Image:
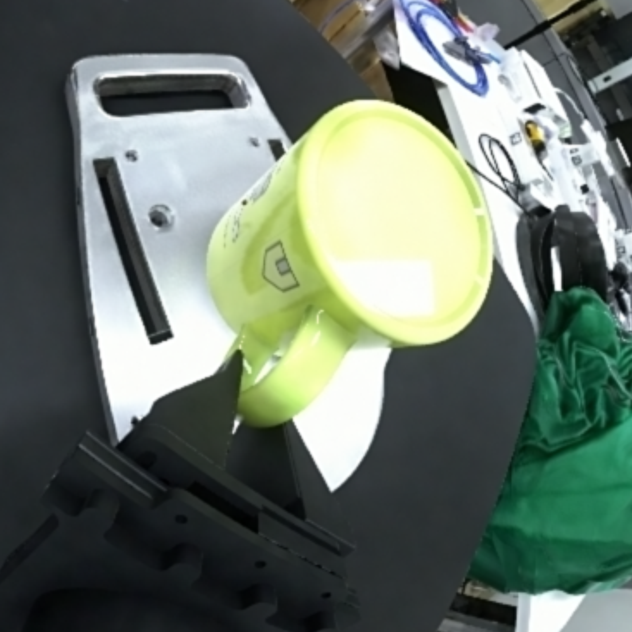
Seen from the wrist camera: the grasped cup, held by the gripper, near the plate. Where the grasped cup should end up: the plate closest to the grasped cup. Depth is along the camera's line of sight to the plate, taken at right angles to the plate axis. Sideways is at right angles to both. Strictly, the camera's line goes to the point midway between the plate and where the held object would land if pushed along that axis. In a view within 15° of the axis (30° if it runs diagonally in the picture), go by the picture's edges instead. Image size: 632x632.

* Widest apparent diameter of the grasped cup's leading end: 166 px
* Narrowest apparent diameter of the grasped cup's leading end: 147 px
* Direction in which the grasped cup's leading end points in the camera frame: [-0.40, 0.17, 0.90]
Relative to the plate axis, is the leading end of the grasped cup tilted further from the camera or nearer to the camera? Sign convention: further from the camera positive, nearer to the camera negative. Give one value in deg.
9
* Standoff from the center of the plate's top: 18 mm
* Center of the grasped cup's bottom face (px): [287, 272]
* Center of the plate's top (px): [239, 255]
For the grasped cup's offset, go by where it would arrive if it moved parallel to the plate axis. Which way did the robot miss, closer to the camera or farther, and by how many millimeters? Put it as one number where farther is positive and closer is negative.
+8 mm
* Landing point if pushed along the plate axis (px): [269, 281]
